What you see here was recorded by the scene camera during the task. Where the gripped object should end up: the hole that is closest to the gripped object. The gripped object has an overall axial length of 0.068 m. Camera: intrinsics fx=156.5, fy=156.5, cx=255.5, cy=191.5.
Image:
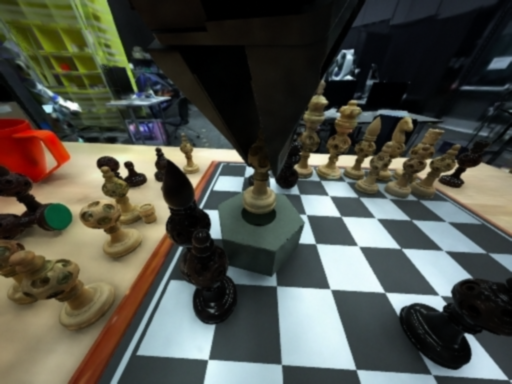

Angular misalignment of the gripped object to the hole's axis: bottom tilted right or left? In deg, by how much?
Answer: Left, 1°
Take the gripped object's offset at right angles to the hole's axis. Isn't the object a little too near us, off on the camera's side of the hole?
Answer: No
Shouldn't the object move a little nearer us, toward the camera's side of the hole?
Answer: Yes
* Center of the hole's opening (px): (259, 213)
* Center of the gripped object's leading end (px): (259, 203)
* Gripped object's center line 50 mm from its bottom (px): (263, 146)
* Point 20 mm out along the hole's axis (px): (260, 193)
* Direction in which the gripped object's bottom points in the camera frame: [-0.04, 0.81, 0.58]
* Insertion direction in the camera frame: [-0.03, 0.81, 0.58]
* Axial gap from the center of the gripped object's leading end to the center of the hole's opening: 4.7 mm
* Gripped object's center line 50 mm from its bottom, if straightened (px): (262, 146)
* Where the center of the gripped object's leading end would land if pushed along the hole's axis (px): (259, 207)
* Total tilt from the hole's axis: 1°
